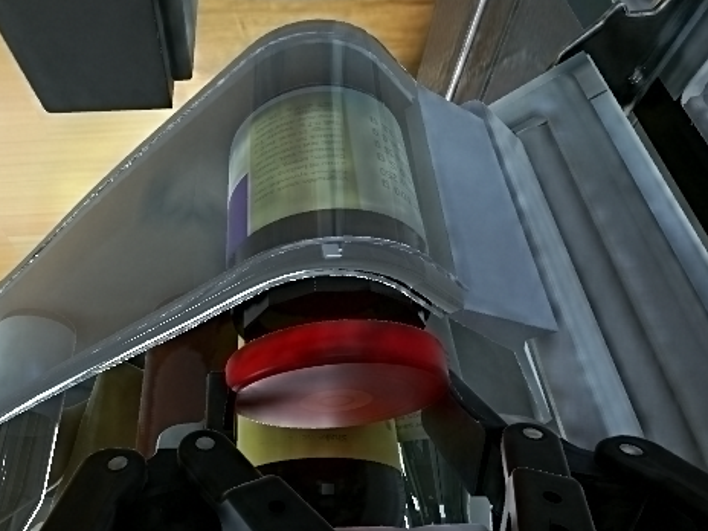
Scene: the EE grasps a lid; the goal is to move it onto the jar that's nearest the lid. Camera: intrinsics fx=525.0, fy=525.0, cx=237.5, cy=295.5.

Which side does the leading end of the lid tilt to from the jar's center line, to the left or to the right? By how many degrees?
1 deg left
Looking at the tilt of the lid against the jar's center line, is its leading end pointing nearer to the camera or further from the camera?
nearer
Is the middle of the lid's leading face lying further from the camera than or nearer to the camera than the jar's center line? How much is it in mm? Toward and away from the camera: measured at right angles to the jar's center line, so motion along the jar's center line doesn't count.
4.7 mm nearer
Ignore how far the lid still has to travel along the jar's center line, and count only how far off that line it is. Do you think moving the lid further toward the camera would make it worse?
Yes
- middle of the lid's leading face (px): [331, 365]
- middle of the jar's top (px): [331, 339]
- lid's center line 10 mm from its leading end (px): [335, 397]
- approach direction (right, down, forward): [0.00, -0.85, 0.53]
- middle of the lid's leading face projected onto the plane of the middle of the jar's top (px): [328, 332]
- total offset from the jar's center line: 4.8 mm
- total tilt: 3 deg
